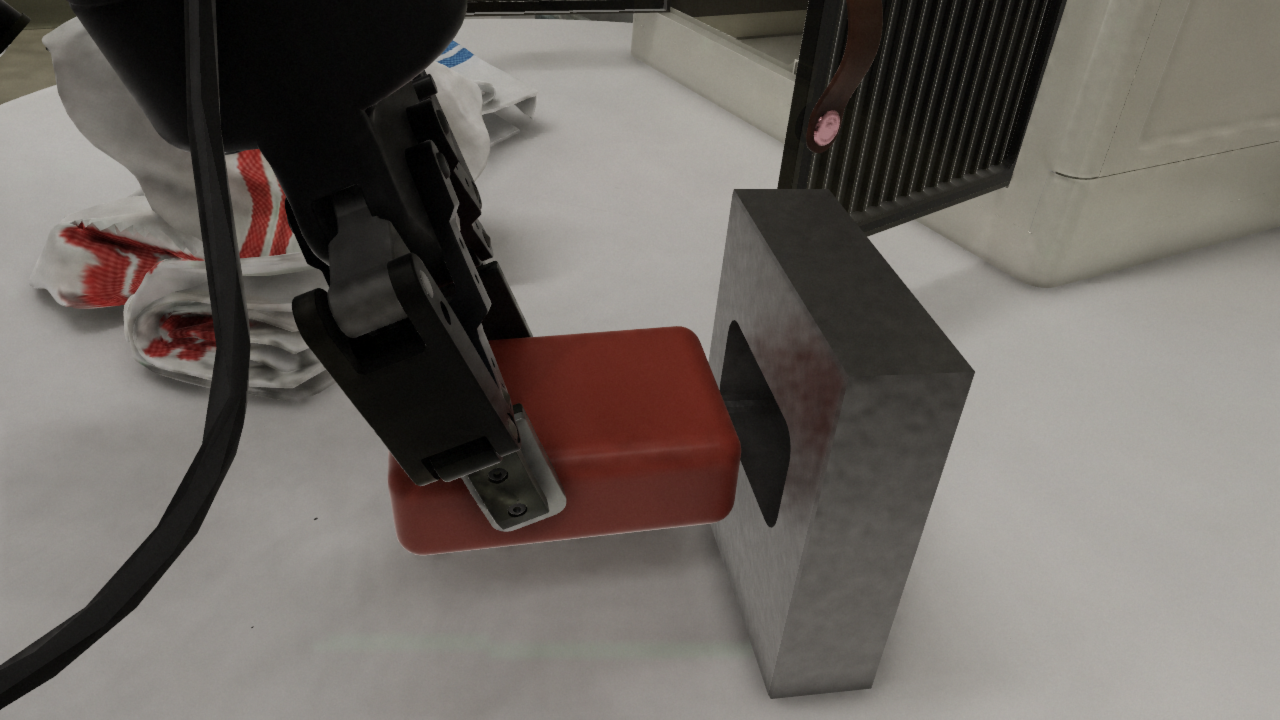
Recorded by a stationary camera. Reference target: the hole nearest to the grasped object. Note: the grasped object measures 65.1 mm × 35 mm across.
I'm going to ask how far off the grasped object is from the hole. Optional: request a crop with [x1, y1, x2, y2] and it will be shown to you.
[480, 220, 830, 570]
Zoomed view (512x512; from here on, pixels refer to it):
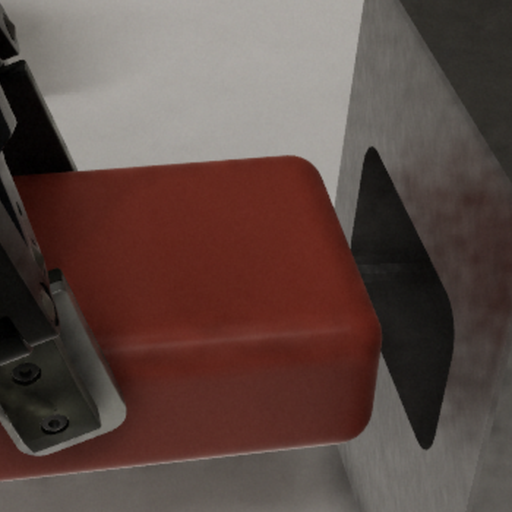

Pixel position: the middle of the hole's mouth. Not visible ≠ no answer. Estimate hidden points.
(396, 290)

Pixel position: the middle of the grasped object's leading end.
(346, 289)

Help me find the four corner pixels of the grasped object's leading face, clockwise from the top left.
(320, 159), (389, 330), (375, 432), (311, 256)

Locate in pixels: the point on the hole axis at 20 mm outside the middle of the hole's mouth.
(306, 294)

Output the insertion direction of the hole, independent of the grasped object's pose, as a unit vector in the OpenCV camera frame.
[0.98, -0.03, 0.19]

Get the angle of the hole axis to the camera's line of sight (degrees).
72.6°

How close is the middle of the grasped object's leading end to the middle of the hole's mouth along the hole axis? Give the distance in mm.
10 mm

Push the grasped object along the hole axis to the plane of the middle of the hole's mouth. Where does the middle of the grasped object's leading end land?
(391, 287)

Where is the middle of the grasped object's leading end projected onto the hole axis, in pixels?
(351, 292)

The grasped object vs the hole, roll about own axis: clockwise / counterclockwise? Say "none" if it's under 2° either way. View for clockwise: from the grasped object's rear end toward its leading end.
Clockwise

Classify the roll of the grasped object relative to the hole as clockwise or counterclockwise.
Clockwise

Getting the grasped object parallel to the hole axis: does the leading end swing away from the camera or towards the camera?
Away

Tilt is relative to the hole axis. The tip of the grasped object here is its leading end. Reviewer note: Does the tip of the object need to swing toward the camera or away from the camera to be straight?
The tip needs to swing 1.5° away from the camera.

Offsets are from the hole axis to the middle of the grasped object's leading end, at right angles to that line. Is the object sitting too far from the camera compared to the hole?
Yes

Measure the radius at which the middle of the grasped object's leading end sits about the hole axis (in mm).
4 mm

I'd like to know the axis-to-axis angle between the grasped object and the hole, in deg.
3.0°
